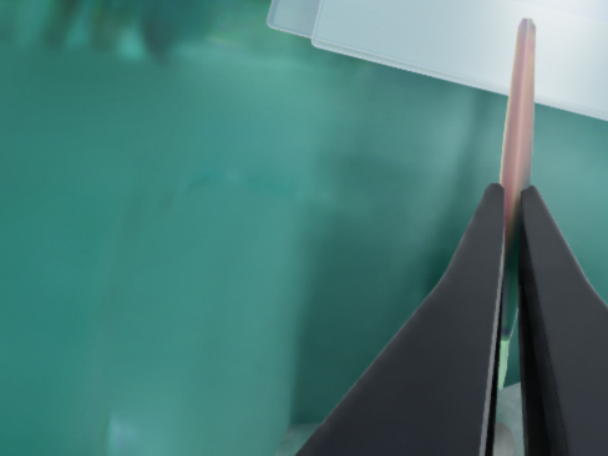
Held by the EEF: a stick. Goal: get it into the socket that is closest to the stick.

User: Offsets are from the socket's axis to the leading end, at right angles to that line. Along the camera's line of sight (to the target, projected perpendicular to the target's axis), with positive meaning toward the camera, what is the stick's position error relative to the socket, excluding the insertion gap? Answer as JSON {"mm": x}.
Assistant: {"mm": -3}
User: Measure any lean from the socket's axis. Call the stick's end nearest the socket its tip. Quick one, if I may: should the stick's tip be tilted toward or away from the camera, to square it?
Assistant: Away
